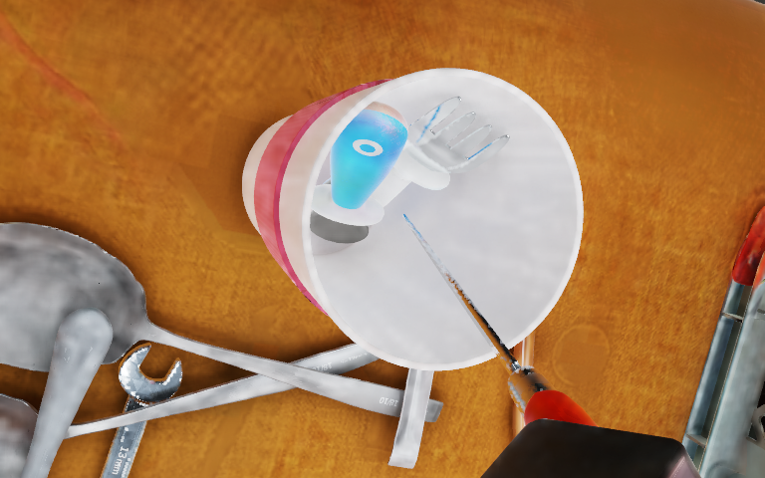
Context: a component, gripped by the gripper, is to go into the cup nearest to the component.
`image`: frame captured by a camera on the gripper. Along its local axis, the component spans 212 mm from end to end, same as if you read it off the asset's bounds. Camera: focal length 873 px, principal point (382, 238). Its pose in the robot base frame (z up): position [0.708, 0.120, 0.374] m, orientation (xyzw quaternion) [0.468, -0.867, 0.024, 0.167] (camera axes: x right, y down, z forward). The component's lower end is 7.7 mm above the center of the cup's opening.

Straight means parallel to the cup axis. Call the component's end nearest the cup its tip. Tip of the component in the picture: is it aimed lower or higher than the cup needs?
higher
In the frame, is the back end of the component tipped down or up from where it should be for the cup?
down
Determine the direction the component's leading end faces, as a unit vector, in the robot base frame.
[0.02, -0.22, -0.98]
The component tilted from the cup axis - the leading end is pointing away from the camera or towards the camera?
Away
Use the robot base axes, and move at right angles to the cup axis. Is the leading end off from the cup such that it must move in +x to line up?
No
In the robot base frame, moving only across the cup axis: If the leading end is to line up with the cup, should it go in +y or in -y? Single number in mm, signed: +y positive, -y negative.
-12.7
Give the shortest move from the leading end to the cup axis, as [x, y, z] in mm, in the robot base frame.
[-10.3, -12.7, 0.0]
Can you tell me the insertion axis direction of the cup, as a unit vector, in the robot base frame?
[0.00, 0.00, -1.00]
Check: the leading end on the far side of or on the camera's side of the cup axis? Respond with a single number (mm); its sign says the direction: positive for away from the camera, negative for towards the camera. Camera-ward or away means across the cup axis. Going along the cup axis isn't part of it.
-16.2
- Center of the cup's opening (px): (450, 222)
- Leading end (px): (407, 220)
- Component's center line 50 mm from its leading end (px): (444, 271)
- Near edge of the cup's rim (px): (314, 186)
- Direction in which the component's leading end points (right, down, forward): [-0.14, -0.25, 0.96]
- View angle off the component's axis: 16.5 deg
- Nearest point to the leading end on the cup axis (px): (460, 225)
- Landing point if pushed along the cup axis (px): (397, 217)
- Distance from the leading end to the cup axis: 16.4 mm
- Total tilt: 12.7 deg
